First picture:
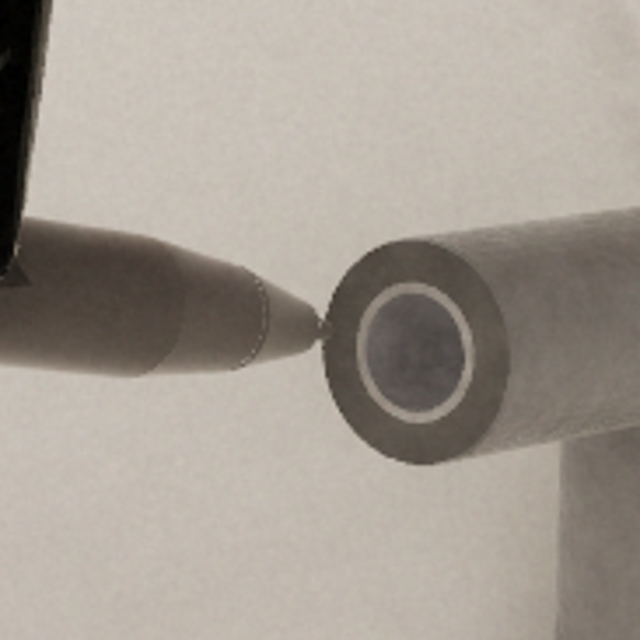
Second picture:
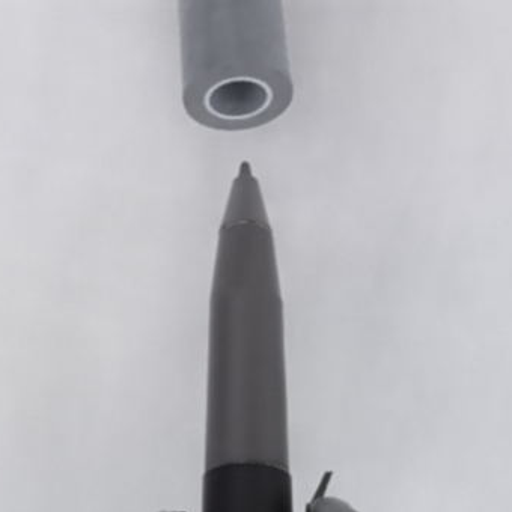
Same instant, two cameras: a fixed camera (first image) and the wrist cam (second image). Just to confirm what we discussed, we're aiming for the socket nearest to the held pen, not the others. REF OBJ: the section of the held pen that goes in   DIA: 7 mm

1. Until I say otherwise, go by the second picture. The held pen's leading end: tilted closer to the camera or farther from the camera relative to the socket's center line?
Farther

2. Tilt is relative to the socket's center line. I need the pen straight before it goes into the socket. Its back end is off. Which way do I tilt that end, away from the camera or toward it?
Away from the camera.

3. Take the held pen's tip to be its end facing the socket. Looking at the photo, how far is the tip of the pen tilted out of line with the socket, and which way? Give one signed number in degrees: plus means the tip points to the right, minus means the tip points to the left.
4°

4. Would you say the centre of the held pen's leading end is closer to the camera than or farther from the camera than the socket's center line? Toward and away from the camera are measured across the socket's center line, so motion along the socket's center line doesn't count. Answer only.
Closer

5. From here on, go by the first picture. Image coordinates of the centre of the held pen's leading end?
[328, 331]

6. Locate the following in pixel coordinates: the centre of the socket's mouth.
[414, 352]

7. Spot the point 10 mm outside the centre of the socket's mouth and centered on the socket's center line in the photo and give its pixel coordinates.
[330, 366]

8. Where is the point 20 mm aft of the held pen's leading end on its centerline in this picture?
[146, 308]

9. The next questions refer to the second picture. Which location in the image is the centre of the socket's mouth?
[238, 98]

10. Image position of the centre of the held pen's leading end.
[245, 162]

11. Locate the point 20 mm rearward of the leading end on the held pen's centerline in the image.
[245, 293]

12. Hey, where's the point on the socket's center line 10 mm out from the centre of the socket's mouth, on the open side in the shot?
[243, 161]

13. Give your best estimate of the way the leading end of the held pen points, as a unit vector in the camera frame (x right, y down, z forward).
[0.02, -0.90, 0.43]

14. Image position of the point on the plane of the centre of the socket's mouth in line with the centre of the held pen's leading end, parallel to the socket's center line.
[238, 86]

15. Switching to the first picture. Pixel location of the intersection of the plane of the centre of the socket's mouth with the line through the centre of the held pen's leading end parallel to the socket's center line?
[428, 315]

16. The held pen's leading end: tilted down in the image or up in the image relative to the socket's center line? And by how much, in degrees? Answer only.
9° down

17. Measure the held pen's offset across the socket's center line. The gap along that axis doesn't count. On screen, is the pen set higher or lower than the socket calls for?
higher

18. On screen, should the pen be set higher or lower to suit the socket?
lower
